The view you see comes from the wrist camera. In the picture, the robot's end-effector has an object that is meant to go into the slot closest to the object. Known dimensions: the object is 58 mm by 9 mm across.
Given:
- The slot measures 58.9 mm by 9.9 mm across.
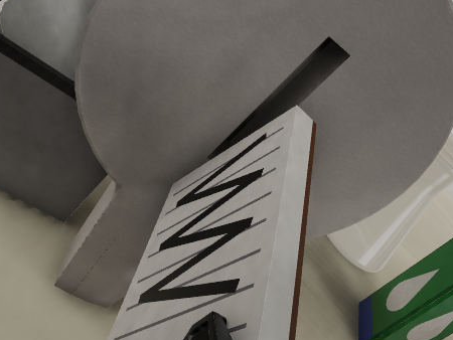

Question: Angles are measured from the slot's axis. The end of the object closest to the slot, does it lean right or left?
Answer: It leans right.

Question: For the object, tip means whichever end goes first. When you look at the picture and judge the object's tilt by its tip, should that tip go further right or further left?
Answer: The tip should go further left.

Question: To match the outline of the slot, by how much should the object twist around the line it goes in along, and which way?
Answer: Anticlockwise, 5°.

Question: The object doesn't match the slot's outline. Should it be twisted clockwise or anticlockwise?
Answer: anticlockwise

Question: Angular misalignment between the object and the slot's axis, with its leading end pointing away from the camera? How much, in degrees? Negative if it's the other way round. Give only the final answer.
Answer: -6

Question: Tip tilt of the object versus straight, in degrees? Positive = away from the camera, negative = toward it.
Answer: -6°

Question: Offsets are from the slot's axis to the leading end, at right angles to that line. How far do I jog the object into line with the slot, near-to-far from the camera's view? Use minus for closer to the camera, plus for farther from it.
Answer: -10.9 mm

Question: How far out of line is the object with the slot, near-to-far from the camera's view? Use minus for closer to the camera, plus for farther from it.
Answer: +10.9 mm
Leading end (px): (238, 156)
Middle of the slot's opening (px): (274, 109)
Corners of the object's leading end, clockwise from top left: (172, 183), (297, 104), (317, 124), (191, 198)
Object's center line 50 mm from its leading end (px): (196, 302)
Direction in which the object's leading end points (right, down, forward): [0.16, -0.60, 0.78]
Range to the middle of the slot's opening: 14.9 cm
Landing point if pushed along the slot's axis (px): (238, 140)
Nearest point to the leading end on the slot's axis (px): (277, 124)
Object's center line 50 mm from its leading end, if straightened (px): (242, 289)
